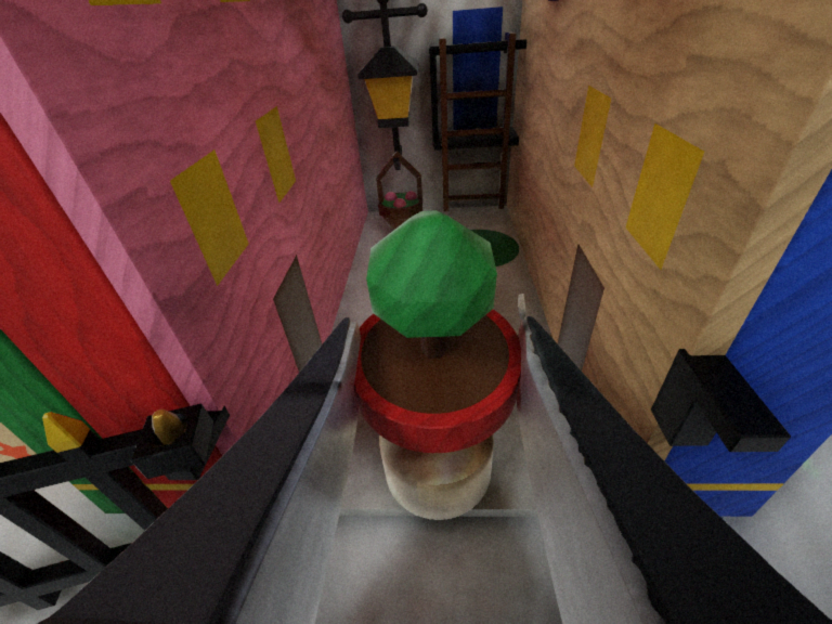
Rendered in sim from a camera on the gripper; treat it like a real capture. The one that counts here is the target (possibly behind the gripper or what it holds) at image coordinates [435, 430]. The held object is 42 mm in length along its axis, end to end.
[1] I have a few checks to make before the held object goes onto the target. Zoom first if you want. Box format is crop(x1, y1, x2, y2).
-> crop(170, 134, 660, 624)
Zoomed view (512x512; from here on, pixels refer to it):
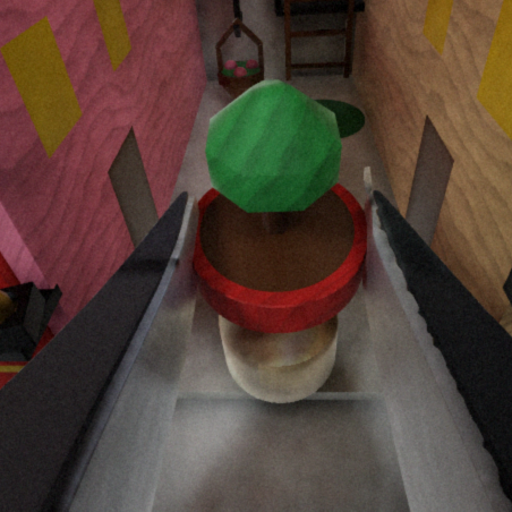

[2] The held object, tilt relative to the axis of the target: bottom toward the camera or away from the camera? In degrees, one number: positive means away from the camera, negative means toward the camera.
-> 5.6

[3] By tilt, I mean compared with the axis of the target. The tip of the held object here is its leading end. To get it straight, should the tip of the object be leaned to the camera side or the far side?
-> Lean it 5.6° to the camera side.

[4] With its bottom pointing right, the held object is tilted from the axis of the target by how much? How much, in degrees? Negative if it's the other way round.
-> -0.4

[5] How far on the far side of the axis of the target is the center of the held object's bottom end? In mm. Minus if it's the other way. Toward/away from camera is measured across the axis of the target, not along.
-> 1.7

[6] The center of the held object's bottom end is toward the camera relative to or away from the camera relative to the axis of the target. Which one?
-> away

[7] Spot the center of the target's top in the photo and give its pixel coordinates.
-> (277, 310)

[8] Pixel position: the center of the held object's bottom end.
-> (277, 254)

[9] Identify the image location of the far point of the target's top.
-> (275, 264)

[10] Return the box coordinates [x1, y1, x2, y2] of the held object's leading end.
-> [193, 194, 363, 334]

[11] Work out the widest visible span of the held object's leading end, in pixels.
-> 171 px

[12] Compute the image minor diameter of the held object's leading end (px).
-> 139 px

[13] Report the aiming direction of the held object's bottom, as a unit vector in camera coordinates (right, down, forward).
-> [0.06, 0.72, 0.69]

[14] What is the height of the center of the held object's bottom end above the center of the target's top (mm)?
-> 18.5 mm

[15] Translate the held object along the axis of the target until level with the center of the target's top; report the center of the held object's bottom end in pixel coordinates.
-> (279, 304)
